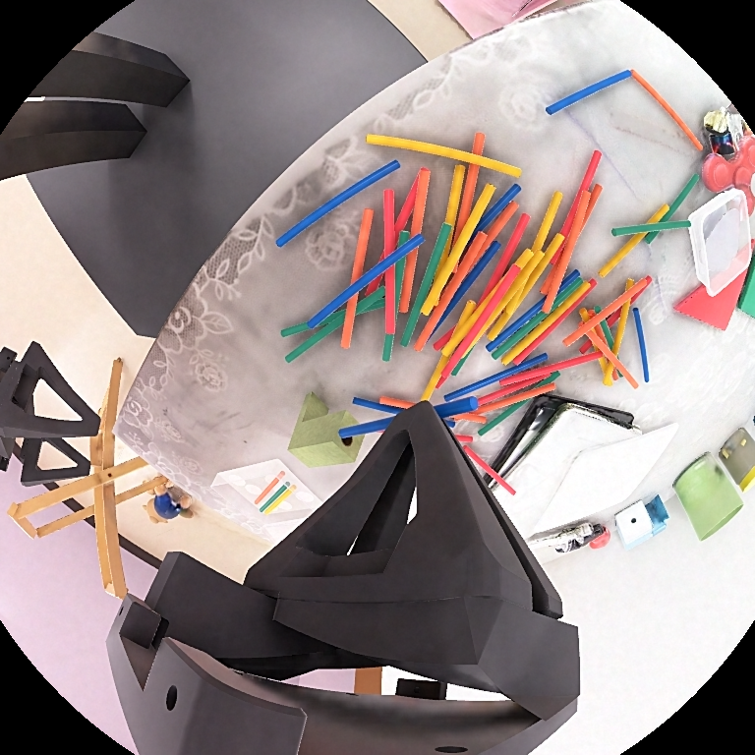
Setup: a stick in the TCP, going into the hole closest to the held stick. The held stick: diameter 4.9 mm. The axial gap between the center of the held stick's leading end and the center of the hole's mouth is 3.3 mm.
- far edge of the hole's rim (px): (351, 437)
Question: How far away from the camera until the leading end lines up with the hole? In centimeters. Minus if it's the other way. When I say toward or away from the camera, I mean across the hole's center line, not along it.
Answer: 0.6
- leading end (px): (342, 433)
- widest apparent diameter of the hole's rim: 15 px
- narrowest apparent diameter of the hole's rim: 10 px
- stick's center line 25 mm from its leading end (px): (374, 426)
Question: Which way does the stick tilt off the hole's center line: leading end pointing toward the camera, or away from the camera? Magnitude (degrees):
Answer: away, 12°
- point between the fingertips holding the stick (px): (418, 414)
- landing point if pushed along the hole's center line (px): (337, 434)
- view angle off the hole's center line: 47°
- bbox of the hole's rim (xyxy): [341, 431, 351, 445]
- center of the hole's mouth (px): (346, 438)
